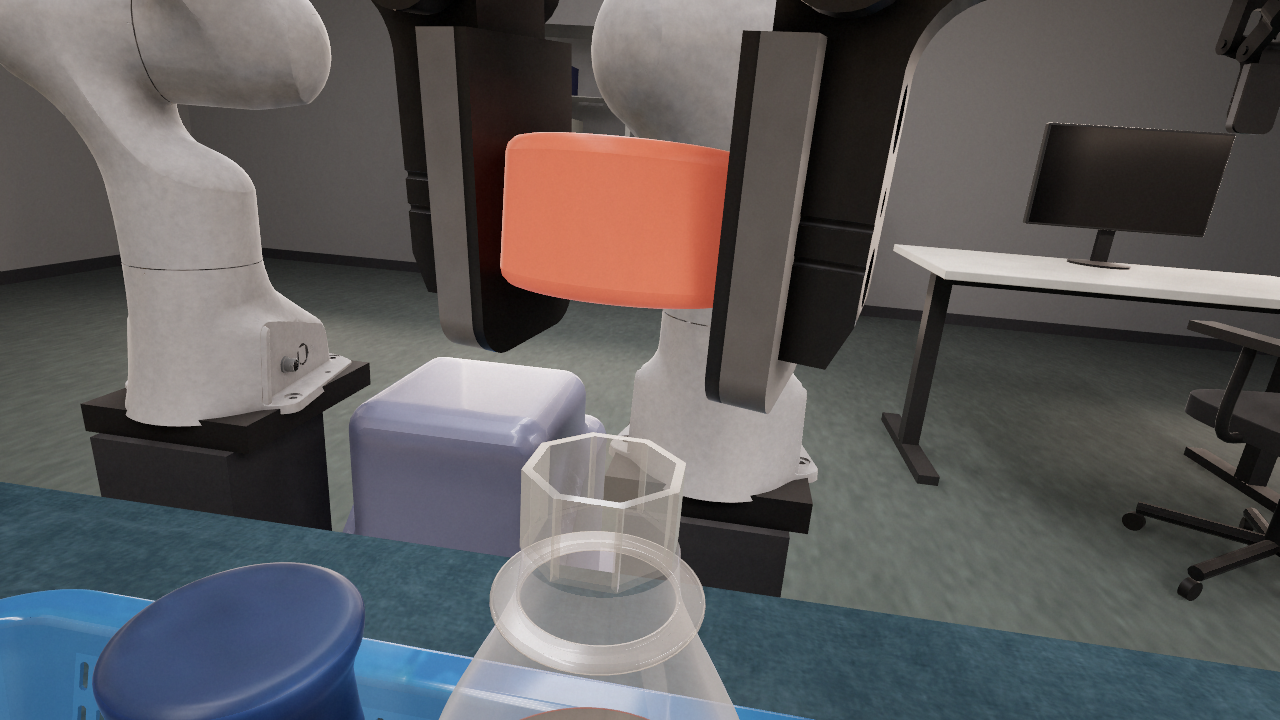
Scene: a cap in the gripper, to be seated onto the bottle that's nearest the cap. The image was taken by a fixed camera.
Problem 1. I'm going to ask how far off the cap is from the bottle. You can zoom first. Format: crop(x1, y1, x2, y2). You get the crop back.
crop(330, 60, 990, 720)
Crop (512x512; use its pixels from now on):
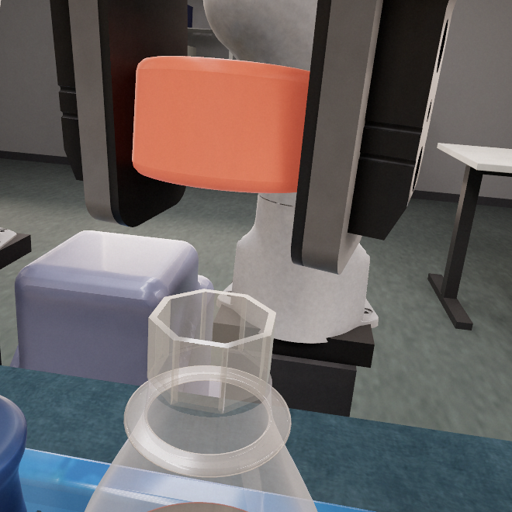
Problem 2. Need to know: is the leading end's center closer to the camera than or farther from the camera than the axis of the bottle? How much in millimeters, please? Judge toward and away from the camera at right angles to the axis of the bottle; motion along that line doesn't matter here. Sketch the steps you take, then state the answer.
Leading end at (226, 178), bottle at (214, 314)
Gap along the axis ≈ 27.3 mm
Pushed straight on, it lands at (217, 333)
Its miss has a component of 18.6 px closer to the camera
Scale that way ≈ 2.6 px/mm
Offset = 18.6 / 2.6 = 7.2 mm
Final answer: 7.2 mm closer
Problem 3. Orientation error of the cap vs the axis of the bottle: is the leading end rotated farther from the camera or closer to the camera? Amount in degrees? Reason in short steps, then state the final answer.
Leading end at (226, 178)
10 mm back along its center line: (232, 113)
If it were straight, that would be at (230, 113)
The difference has a component of 0.3 px farther from the camera
At about 0.47 px/mm, that's 0.3 / 0.47 = 0.6 mm
Its upper end leans asin(0.6 / 10) = 3° that way, so its leading end points closer to the camera
Final answer: 3° closer
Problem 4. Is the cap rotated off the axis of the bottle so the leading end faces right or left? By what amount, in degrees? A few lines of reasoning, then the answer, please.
Leading end at (226, 178)
10 mm back along its center line: (232, 113)
If it were straight, that would be at (230, 113)
The difference has a component of 1.8 px right
At about 6.56 px/mm, that's 1.8 / 6.56 = 0.3 mm
Its upper end leans asin(0.3 / 10) = 2° that way, so its leading end points left
Final answer: 2° left
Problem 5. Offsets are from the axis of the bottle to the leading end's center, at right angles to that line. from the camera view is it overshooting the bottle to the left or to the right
to the right
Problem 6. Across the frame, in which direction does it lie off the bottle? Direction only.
right
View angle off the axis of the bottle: 64°
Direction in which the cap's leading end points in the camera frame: [-0.10, 0.97, 0.23]
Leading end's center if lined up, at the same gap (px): (222, 170)
